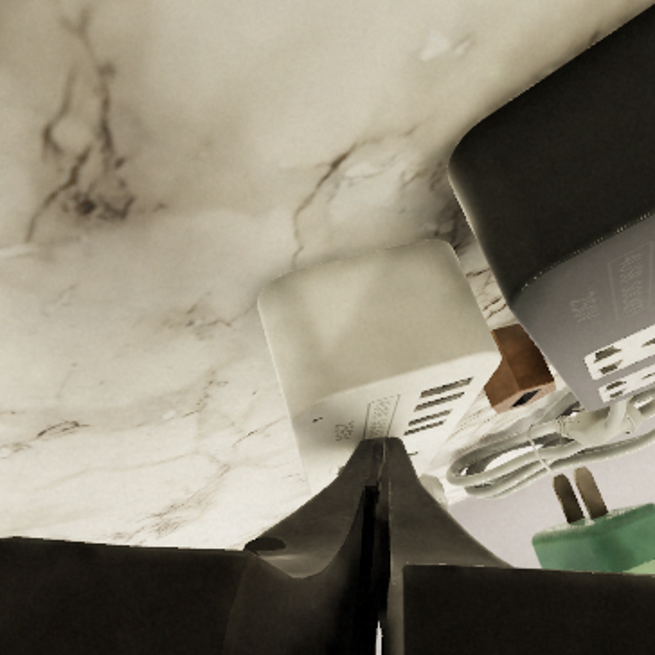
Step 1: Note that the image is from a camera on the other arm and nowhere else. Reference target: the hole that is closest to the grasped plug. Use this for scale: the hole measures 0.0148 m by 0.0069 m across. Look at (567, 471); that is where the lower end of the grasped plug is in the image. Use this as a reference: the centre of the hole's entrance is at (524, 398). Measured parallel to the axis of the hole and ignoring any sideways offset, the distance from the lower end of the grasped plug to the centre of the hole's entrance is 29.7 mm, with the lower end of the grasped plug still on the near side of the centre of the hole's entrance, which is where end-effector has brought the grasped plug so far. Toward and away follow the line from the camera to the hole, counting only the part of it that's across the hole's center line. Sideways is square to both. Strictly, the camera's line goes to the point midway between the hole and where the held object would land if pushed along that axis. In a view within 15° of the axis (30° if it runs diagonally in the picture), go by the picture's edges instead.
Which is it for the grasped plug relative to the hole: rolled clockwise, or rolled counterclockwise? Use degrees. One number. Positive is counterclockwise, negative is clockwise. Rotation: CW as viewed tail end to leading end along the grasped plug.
-4
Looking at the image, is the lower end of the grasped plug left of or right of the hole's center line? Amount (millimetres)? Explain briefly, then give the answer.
Leading end at (567, 471), hole at (524, 398)
Gap along the axis ≈ 29.7 mm
Pushed straight in, it lands at (531, 391)
Its miss has a component of 8.9 px right
Scale that way ≈ 2.93 px/mm
Offset = 8.9 / 2.93 = 3.0 mm
=> 3.0 mm right
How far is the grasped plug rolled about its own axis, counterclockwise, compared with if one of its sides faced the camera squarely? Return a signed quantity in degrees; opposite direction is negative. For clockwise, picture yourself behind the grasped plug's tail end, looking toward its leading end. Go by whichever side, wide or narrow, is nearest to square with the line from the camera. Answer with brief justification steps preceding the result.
Across its leading end, its midline runs from (561, 473) to (574, 469)
Square to the camera, that would run from (559, 474) to (575, 468)
So it's rolled about 34° clockwise
=> -34
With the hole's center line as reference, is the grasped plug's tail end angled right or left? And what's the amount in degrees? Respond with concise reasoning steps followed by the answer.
Leading end at (567, 471)
30 mm back along its center line: (606, 562)
If it were straight, that would be at (609, 562)
The difference has a component of 2.4 px left
At about 3.34 px/mm, that's 2.4 / 3.34 = 0.7 mm
Its tail end leans asin(0.7 / 30) = 1° that way, so its leading end points right
=> 1° left
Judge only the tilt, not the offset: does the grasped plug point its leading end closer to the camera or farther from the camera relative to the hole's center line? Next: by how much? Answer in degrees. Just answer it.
4° closer
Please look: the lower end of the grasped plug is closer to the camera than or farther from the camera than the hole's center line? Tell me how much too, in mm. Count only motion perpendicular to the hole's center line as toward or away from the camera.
Unclear from this view: probably between 12.0 mm closer and 1.0 mm farther. A closer look or another angle would help.
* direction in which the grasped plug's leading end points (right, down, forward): [-0.32, -0.92, 0.24]
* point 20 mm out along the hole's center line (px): (547, 450)
